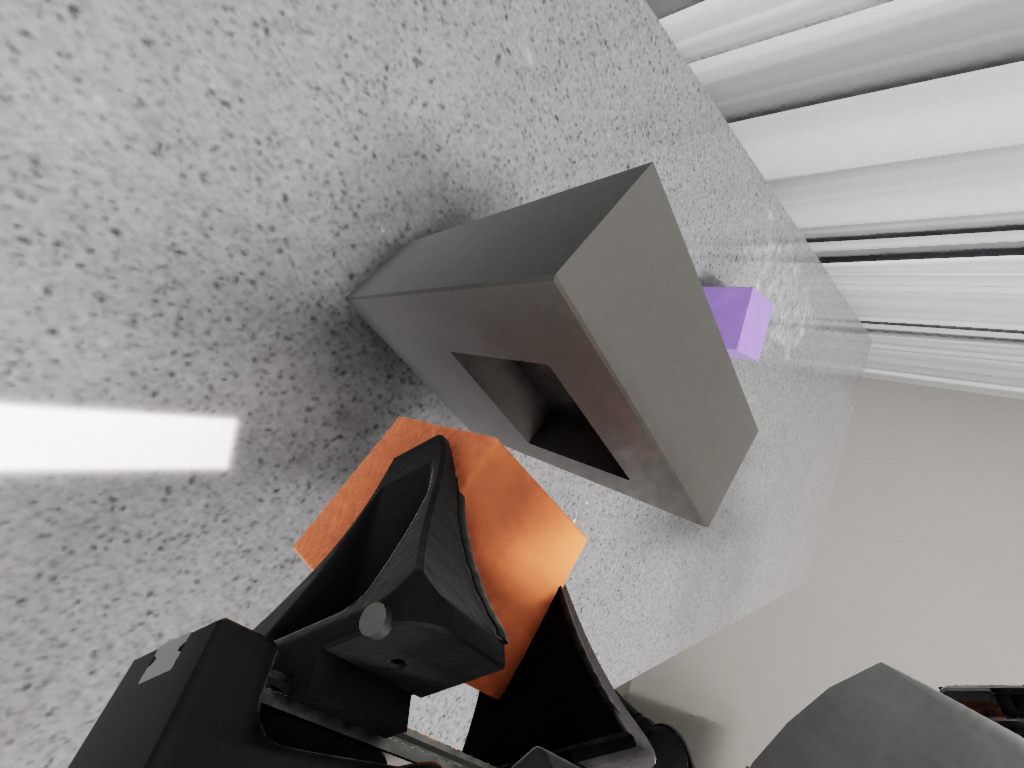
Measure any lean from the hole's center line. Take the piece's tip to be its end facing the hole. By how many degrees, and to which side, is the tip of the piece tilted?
4° to the left
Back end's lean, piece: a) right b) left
a
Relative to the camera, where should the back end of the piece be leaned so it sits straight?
Away from the camera
